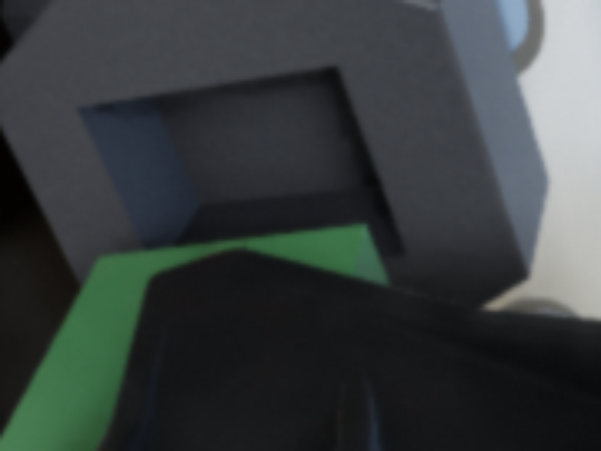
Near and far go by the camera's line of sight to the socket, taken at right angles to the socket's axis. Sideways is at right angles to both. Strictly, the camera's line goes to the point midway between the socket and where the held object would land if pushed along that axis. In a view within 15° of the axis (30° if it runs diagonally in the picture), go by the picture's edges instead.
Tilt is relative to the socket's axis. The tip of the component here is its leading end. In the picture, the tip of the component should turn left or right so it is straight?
right
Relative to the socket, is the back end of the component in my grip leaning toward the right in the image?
Yes
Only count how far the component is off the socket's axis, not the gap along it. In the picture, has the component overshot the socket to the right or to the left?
It has overshot to the right.
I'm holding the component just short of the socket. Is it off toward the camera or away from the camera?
It's off away from the camera.
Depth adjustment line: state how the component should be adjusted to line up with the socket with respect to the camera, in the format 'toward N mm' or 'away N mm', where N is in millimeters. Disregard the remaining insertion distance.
toward 6 mm
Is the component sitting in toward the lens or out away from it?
out
